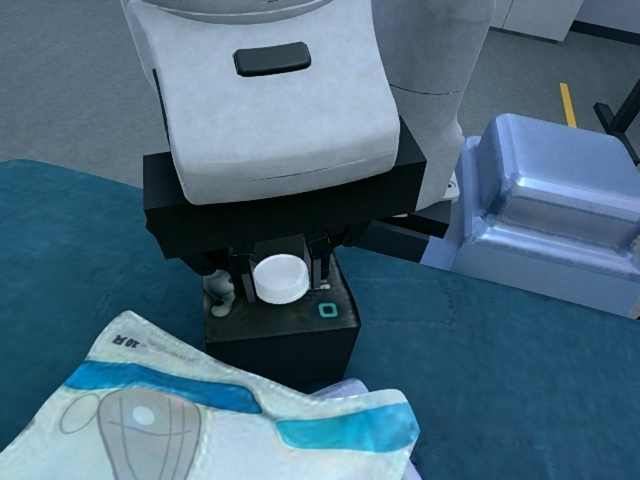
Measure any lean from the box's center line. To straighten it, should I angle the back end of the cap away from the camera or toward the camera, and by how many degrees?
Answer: Toward the camera, 7.2 degrees

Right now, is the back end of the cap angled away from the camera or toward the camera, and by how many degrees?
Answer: Away from the camera, 7.2 degrees

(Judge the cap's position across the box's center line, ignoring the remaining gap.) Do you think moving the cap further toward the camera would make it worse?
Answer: Yes

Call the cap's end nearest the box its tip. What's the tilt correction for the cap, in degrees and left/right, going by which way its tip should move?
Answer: 11.7° left

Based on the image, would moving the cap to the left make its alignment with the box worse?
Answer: No
